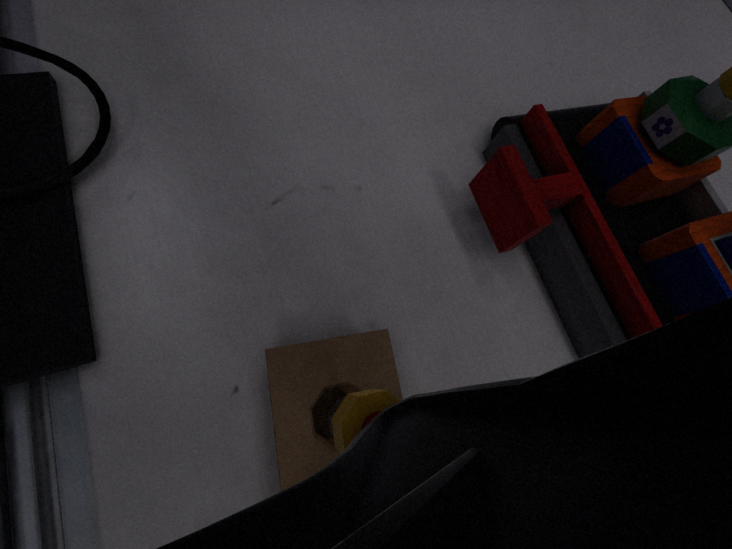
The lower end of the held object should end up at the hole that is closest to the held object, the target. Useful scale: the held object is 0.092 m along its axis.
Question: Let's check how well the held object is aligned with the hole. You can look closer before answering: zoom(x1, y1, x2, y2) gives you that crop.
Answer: zoom(270, 360, 400, 490)
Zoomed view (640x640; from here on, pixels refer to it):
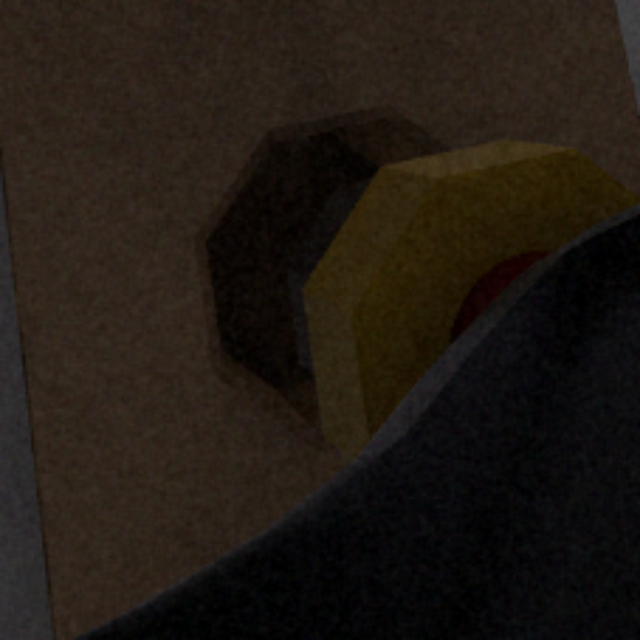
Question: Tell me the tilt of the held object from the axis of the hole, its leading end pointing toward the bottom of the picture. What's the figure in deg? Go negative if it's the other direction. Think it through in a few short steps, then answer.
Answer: Leading end at [398, 289]
10 mm back along its center line: [438, 307]
If it were straight, that would be at [422, 296]
The difference has a component of 10.6 px toward the bottom of the picture
At about 15.95 px/mm, that's 10.6 / 15.95 = 0.7 mm
Its tail end leans asin(0.7 / 10) = 4° that way, so its leading end points toward the top of the picture
So: -4
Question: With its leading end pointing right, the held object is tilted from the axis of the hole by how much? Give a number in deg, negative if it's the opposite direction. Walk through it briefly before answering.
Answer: Leading end at [398, 289]
10 mm back along its center line: [438, 307]
If it were straight, that would be at [422, 296]
The difference has a component of 15.8 px right
At about 14.53 px/mm, that's 15.8 / 14.53 = 1.1 mm
Its tail end leans asin(1.1 / 10) = 6° that way, so its leading end points left
So: -6
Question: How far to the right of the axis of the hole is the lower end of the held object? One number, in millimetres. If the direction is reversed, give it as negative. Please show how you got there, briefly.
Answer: Leading end at [398, 289], hole at [354, 272]
Gap along the axis ≈ 24.5 mm
Pushed straight in, it lands at [351, 274]
Its miss has a component of 3.3 px left
Scale that way ≈ 11.57 px/mm
Offset = 3.3 / 11.57 = 0.3 mm
So: -0.3
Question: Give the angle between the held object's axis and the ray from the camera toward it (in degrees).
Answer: 17
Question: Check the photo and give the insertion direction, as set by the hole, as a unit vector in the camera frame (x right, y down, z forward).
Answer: [-0.20, 0.32, 0.92]
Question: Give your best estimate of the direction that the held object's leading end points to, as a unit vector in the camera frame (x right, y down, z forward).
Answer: [-0.31, 0.25, 0.92]
